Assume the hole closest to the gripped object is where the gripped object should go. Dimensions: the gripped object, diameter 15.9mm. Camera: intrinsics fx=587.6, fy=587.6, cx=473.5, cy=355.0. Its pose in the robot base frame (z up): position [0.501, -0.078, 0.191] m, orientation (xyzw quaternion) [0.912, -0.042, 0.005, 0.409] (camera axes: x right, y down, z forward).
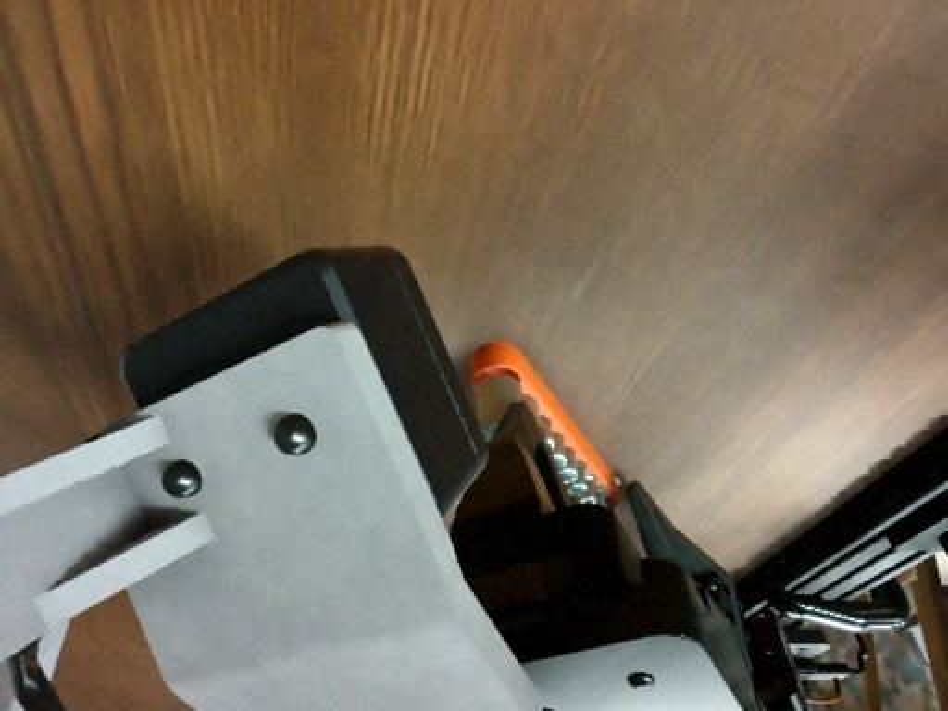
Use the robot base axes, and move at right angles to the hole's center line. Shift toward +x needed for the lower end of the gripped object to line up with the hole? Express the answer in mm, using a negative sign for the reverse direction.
0.0
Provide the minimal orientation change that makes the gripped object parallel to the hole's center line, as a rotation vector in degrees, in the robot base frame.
[2, 0, 0]
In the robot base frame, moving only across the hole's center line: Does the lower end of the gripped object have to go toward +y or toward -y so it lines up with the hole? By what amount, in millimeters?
0.0 mm
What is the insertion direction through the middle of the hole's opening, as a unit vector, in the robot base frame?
[0.00, 0.00, -1.00]
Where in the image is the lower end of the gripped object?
(498, 388)
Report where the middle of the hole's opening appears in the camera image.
(497, 382)
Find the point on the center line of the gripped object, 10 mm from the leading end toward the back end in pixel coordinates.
(500, 411)
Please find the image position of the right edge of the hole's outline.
(520, 380)
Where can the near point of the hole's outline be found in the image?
(496, 367)
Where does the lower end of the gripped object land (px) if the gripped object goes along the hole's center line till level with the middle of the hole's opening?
(497, 382)
